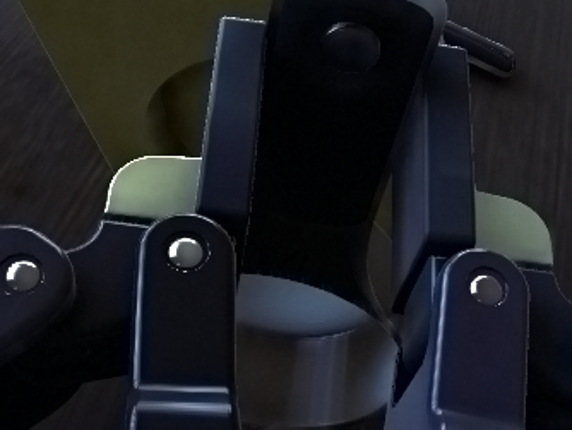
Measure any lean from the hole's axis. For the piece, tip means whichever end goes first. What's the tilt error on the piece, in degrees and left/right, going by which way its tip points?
2° left
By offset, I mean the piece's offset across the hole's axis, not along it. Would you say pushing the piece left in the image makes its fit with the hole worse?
No
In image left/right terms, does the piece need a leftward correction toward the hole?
Yes
